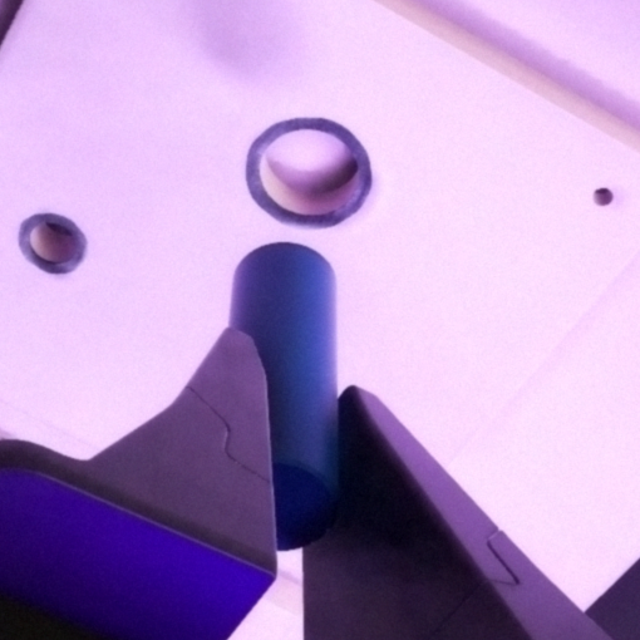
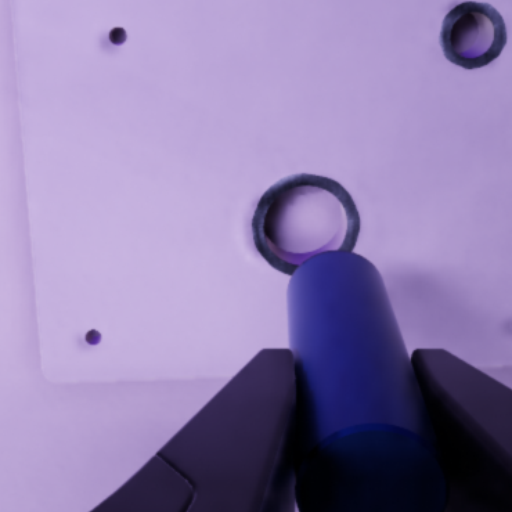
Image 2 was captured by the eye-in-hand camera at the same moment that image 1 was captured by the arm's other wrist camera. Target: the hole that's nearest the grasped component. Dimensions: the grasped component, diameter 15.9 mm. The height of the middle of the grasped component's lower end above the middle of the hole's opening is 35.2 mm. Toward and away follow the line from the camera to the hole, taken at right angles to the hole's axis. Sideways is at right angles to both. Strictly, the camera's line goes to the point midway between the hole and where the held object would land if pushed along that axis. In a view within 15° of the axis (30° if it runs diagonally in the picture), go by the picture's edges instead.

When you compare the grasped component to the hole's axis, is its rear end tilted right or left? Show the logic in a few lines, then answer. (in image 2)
Leading end at (335, 295)
30 mm back along its center line: (354, 393)
If it were straight, that would be at (372, 388)
The difference has a component of 19.2 px left
At about 8.01 px/mm, that's 19.2 / 8.01 = 2.4 mm
Its rear end leans asin(2.4 / 30) = 5° that way, so its leading end points right
Answer: left

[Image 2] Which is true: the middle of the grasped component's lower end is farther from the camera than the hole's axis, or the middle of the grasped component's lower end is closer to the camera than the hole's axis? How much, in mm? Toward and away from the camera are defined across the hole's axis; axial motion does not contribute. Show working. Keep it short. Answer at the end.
Image 2: leading end at (335, 295), hole at (305, 226)
Image 1: leading end at (284, 284), hole at (309, 174)
Let g be the gap along the axis, d the offset away from image 2's camera, and s the offset to the right in image 2
s ≈ 0.6 mm
In image 2 it looks 11.9 mm out along the axis: 0.33 g + 0.94 d - 0.01 s = 11.9
In image 1 it looks 17.0 mm out along the axis: 0.49 g - 0.87 d - 0.01 s = 17.0
Solving: g = 35.2 mm, d = 0.3 mm
Answer: farther, 0.3 mm

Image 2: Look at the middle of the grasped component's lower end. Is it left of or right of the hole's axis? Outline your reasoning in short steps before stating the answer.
Leading end at (335, 295), hole at (305, 226)
Gap along the axis ≈ 35.2 mm
Pushed straight in, it lands at (309, 227)
Its miss has a component of 3.0 px right
Scale that way ≈ 4.96 px/mm
Offset = 3.0 / 4.96 = 0.6 mm
Answer: right

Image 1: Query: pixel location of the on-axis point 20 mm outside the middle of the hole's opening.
(297, 234)

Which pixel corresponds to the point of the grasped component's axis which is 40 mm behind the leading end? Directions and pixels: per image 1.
(276, 457)

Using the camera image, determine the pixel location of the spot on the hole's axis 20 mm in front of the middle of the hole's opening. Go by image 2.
(318, 261)

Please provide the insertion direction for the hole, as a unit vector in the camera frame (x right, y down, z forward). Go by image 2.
[-0.06, -0.26, 0.96]

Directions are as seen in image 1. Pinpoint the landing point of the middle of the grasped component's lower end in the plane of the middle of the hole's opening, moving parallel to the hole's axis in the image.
(305, 171)
